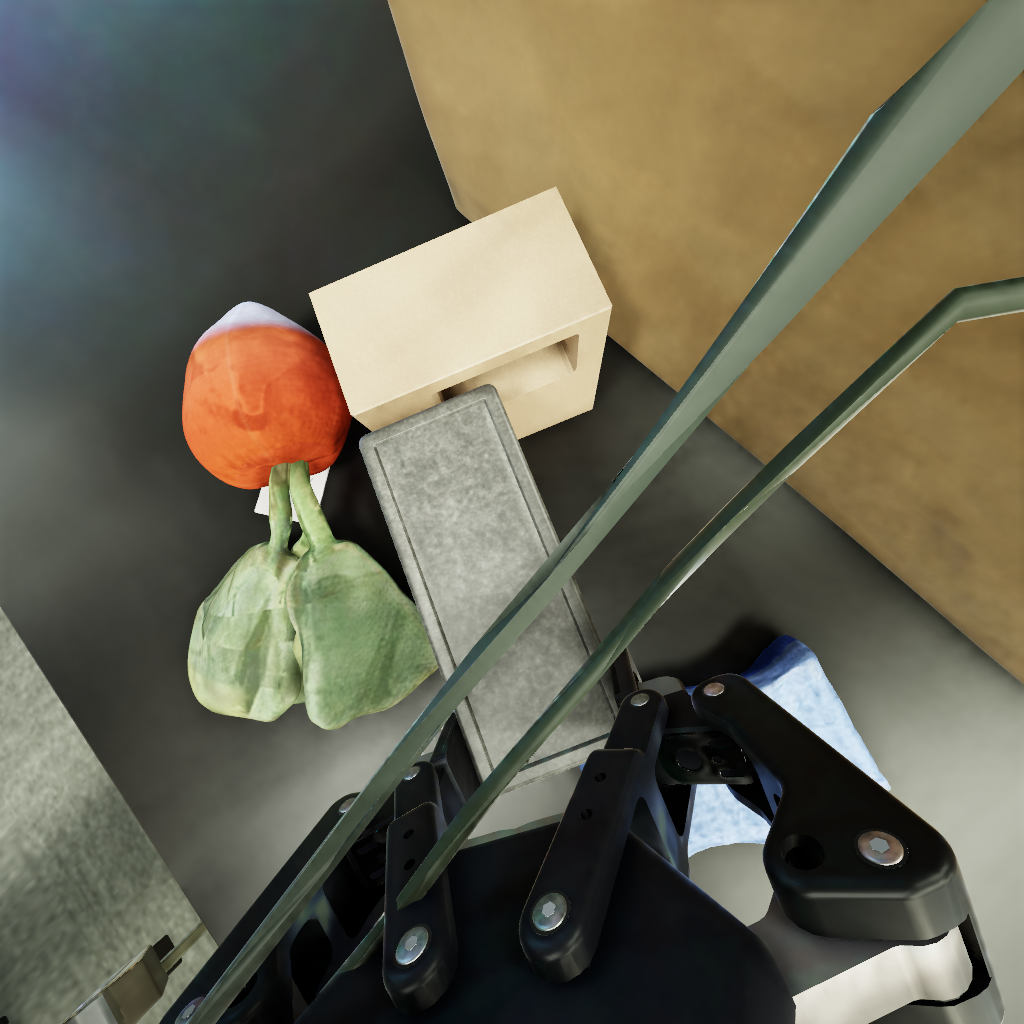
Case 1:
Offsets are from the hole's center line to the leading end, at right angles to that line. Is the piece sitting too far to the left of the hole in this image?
Yes

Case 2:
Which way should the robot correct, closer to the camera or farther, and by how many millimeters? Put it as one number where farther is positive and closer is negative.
-3.3 mm

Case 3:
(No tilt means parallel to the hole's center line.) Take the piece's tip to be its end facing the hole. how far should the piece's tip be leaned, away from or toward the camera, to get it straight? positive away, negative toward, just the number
+2°
